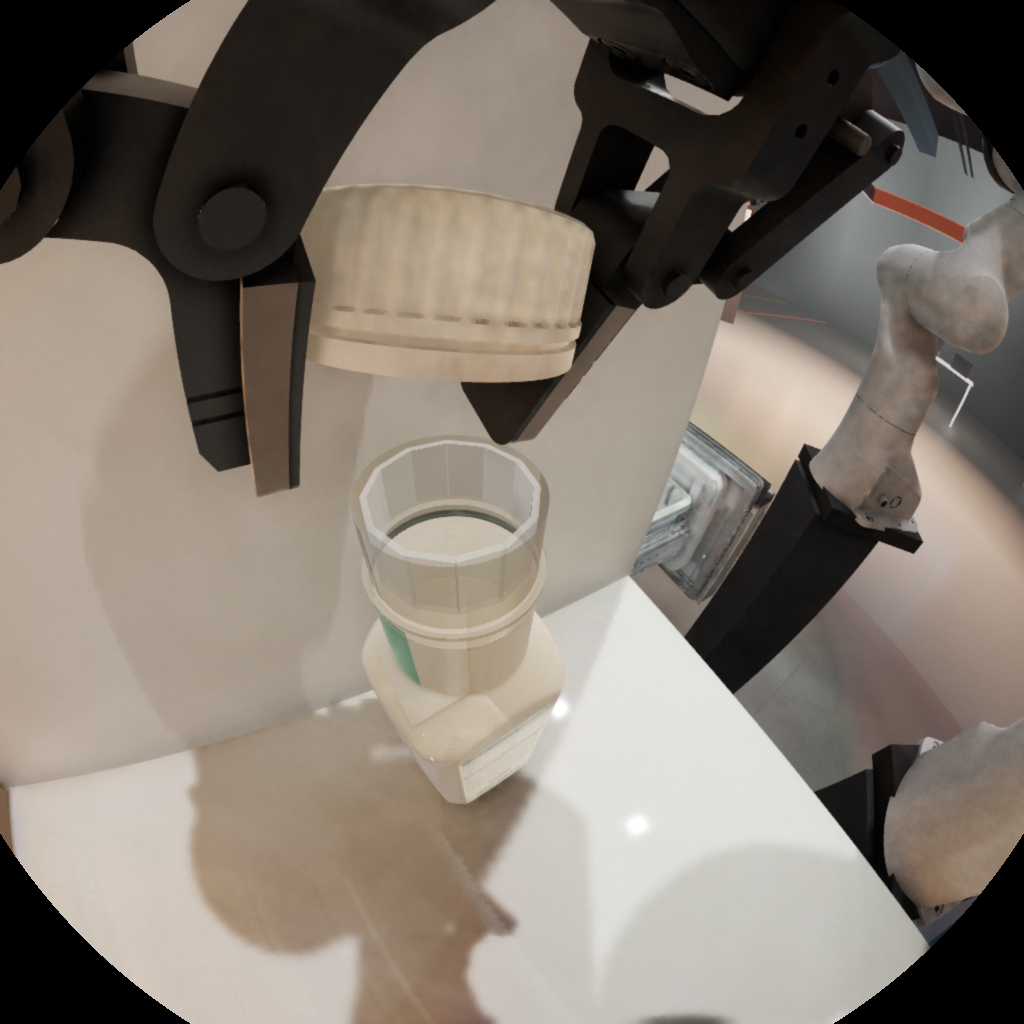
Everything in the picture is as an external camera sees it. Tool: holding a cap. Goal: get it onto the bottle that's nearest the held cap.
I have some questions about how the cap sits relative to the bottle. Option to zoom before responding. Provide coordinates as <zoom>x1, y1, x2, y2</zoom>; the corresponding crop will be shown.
<zoom>130, 170, 720, 760</zoom>
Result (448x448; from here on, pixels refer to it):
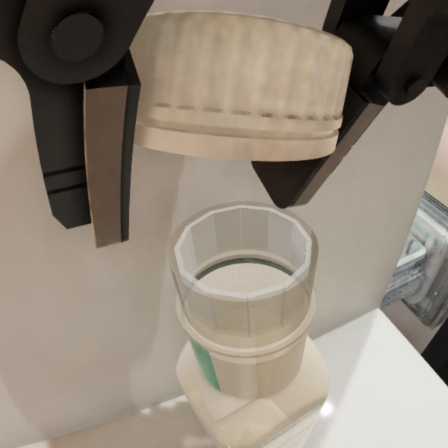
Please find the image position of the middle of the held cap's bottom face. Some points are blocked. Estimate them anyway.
(227, 127)
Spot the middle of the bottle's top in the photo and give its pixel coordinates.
(243, 243)
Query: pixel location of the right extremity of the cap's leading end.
(330, 139)
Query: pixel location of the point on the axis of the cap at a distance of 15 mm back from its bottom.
(237, 49)
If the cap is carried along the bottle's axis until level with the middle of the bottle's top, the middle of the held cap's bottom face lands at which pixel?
(233, 252)
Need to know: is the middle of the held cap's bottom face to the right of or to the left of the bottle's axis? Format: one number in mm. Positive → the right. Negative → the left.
-2.5
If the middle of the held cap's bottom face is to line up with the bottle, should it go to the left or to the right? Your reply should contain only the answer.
Right
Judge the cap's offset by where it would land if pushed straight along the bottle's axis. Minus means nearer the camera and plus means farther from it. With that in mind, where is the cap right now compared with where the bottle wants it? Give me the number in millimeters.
-3.2 mm
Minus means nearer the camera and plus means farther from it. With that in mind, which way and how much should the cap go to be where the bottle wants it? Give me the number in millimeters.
+3.2 mm
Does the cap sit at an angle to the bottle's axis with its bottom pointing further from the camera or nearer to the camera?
Nearer
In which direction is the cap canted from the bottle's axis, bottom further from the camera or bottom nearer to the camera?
Nearer
